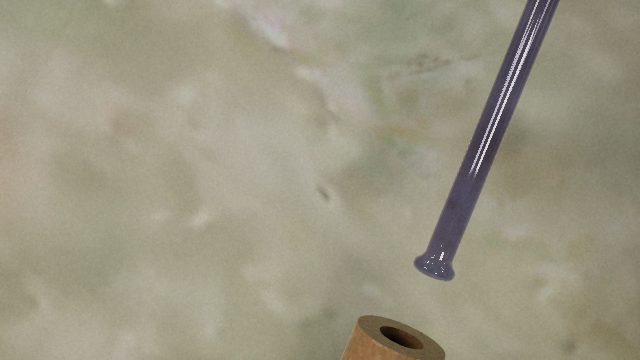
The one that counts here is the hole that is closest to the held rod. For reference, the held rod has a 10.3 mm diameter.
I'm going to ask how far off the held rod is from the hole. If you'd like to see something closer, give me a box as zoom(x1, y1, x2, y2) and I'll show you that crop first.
zoom(310, 70, 600, 360)
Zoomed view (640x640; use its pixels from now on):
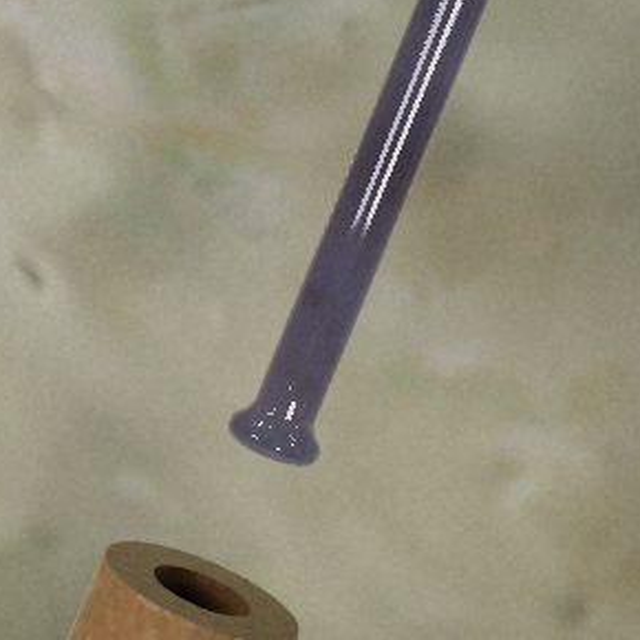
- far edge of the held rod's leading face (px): x=271, y=442

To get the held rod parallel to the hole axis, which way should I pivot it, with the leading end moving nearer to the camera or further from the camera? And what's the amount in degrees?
further, 1°
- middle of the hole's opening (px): x=202, y=590
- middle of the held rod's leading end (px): x=267, y=452
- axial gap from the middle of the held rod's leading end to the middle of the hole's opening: 15.5 mm

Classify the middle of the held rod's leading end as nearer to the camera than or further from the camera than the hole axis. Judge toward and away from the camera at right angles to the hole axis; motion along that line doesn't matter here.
further

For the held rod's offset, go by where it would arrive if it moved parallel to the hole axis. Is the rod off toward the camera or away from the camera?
away from the camera
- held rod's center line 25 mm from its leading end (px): x=356, y=234
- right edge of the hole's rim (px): x=250, y=611
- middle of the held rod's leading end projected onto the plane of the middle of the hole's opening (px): x=213, y=581
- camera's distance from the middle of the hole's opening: 24.0 cm
